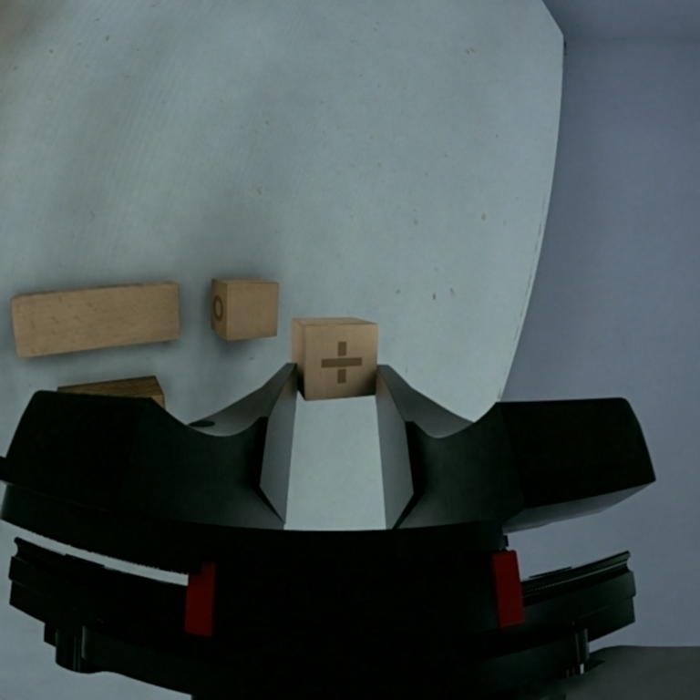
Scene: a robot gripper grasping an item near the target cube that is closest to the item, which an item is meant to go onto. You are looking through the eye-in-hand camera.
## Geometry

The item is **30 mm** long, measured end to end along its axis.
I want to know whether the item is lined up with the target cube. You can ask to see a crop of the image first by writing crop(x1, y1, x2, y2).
crop(150, 180, 430, 460)
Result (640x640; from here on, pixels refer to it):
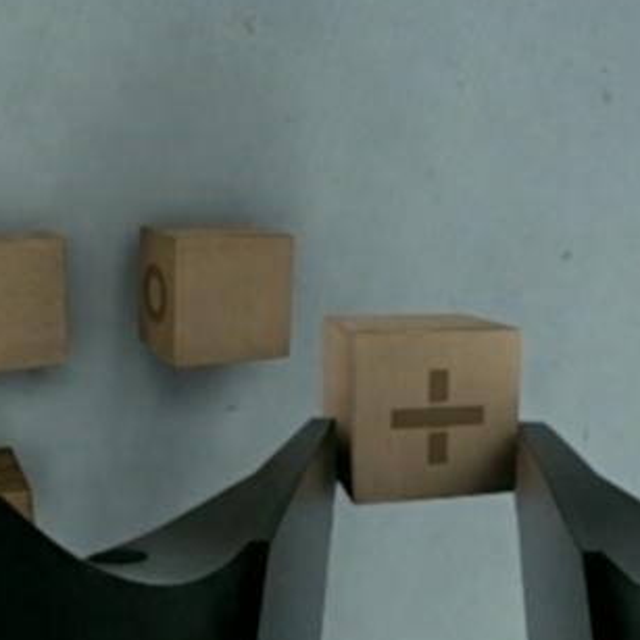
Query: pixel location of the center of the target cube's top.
[235, 300]
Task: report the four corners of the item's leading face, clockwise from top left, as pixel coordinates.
[321, 315], [465, 313], [463, 453], [322, 461]
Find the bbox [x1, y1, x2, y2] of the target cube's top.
[173, 234, 297, 369]
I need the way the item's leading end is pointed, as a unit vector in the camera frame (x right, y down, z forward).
[-0.32, -0.17, 0.93]
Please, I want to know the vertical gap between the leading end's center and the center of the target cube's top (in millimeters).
41.6
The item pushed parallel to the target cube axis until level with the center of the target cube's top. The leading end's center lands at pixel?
[299, 343]
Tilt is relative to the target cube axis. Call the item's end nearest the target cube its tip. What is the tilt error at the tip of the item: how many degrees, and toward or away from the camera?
20.7° away from the camera
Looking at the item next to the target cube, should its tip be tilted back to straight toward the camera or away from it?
Its tip should be tilted back toward the camera.
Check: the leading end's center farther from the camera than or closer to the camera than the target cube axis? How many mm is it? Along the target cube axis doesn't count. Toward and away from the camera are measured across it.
20.5 mm farther
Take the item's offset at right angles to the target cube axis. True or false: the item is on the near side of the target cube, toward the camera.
False
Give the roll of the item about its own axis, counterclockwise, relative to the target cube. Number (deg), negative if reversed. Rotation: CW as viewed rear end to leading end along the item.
0.8
